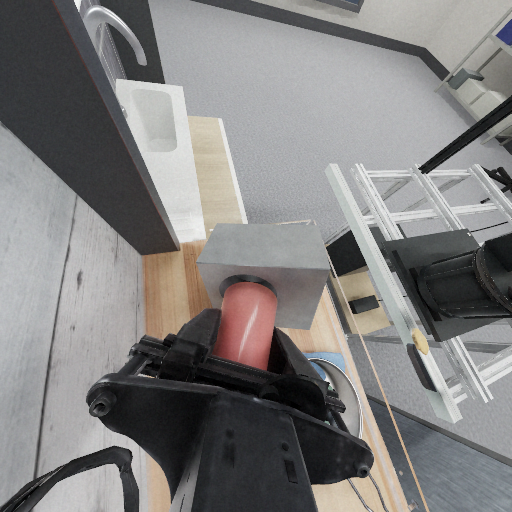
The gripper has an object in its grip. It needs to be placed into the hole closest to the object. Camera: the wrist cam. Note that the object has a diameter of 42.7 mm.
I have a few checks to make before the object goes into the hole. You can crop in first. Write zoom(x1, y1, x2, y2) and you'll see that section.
zoom(160, 270, 300, 410)
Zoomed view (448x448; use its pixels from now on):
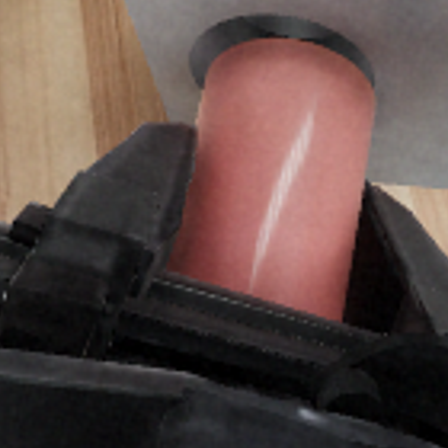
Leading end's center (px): (289, 97)
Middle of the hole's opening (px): (281, 77)
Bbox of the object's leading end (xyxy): [206, 37, 375, 147]
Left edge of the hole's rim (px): (189, 61)
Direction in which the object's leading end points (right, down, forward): [0.13, -0.61, 0.78]
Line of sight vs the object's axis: 53 deg
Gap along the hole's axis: 2.1 mm
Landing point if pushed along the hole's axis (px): (290, 90)
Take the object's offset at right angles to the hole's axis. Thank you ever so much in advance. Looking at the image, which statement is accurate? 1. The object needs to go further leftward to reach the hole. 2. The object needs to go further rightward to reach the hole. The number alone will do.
1
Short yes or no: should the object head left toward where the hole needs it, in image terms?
Yes
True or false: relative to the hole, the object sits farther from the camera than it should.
True
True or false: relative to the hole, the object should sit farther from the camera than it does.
False
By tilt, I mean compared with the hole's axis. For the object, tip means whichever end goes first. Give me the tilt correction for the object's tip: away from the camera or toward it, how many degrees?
Toward the camera, 4°
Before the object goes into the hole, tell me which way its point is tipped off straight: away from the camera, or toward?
Away
